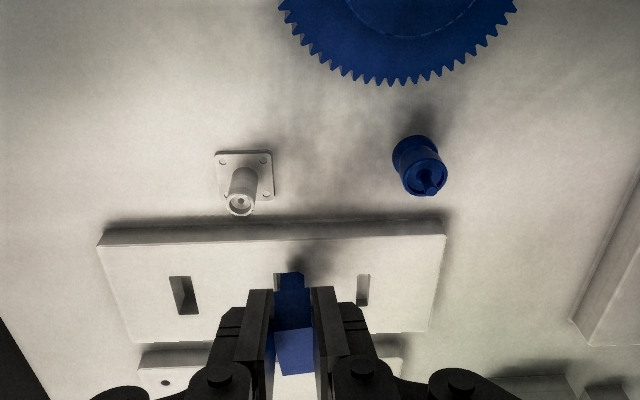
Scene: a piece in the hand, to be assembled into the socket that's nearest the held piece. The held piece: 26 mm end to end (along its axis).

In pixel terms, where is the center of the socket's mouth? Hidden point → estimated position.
(288, 291)
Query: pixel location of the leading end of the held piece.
(295, 289)
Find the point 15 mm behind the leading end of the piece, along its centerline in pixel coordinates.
(296, 323)
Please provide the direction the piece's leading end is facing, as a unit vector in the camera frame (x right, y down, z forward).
[-0.06, -0.56, 0.83]
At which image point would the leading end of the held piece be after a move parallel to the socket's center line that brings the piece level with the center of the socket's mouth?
(295, 282)
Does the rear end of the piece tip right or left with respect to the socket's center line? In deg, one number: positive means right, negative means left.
1
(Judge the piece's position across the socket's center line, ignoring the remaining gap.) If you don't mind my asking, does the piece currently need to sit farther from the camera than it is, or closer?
farther
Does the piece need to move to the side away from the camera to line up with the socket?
Yes
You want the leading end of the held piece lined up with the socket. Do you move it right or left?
Left
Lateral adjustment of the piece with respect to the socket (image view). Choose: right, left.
Left
